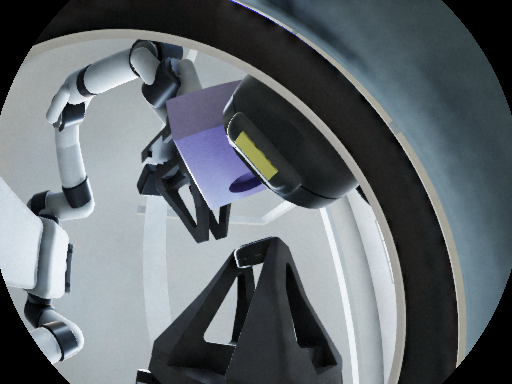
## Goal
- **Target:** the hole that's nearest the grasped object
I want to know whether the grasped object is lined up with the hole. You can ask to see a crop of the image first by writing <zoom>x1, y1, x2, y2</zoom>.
<zoom>170, 130, 330, 290</zoom>
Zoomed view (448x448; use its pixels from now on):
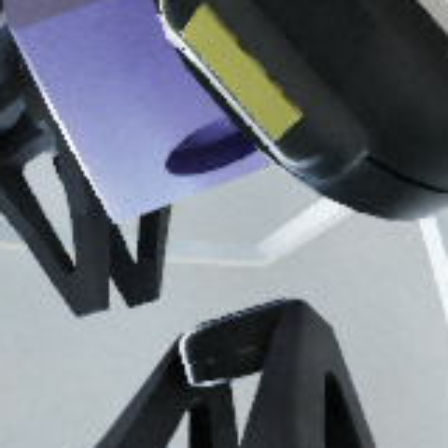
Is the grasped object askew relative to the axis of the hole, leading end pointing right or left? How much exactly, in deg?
right, 6.2°
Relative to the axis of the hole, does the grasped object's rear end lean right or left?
left
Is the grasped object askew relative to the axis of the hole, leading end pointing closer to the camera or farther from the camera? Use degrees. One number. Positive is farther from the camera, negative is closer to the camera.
-1.4
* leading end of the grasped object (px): x=239, y=310
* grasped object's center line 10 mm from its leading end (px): x=253, y=354
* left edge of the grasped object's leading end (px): x=183, y=327
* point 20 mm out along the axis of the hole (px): x=263, y=220
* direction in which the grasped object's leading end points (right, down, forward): [-0.30, -0.92, 0.27]
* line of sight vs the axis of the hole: 69.7°
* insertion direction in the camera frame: [-0.40, -0.87, 0.29]
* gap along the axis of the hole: 36.2 mm
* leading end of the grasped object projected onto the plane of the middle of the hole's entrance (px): x=177, y=164
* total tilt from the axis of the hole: 6.4°
